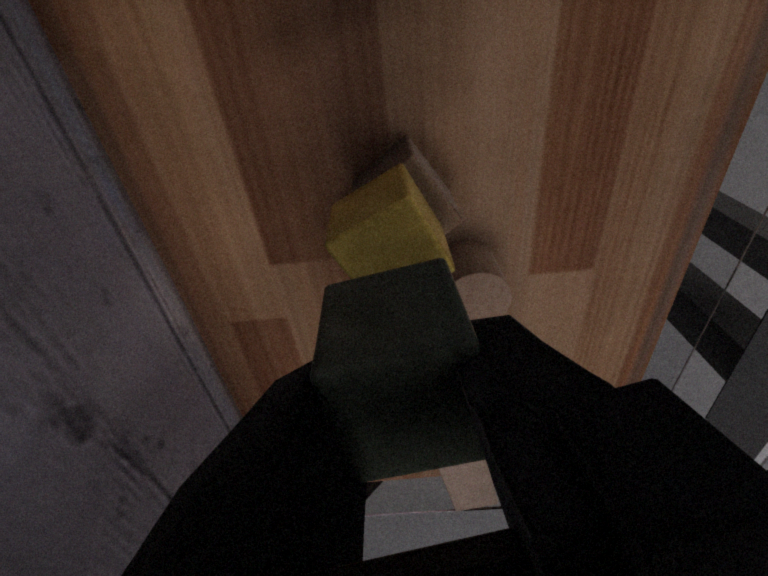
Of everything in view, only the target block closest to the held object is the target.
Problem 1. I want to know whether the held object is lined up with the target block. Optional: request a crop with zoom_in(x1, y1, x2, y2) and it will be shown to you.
zoom_in(190, 110, 610, 530)
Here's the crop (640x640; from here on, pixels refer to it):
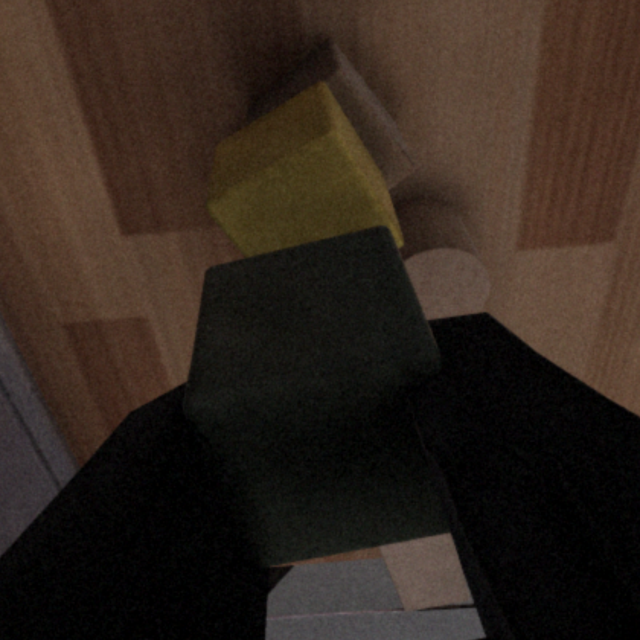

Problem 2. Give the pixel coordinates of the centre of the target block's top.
(307, 228)

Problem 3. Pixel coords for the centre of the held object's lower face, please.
(316, 325)

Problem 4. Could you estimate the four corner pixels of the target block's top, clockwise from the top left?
(200, 208), (334, 128), (408, 246), (285, 309)

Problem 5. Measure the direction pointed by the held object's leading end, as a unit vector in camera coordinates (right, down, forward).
[-0.04, -0.50, 0.86]

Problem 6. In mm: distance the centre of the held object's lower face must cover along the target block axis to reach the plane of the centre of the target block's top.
28.0 mm

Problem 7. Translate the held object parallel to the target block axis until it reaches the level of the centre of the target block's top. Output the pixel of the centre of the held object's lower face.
(307, 228)

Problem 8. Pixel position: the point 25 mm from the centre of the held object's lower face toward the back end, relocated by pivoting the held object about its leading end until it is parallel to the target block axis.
(328, 466)

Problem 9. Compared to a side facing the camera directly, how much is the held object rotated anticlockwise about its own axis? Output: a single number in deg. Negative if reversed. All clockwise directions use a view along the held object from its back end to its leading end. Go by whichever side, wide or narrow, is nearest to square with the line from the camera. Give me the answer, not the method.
7.0

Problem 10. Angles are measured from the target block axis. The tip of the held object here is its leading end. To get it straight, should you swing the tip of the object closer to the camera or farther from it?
closer

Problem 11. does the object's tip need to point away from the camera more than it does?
no

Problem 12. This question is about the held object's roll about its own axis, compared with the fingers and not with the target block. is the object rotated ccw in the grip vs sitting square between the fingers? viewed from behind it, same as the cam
no

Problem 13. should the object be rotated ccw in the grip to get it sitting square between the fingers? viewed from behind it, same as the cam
yes

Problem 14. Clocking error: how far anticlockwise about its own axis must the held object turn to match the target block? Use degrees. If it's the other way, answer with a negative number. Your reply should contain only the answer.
19.1

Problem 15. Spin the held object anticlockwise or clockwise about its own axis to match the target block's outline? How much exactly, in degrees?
Anticlockwise, 19.1 degrees
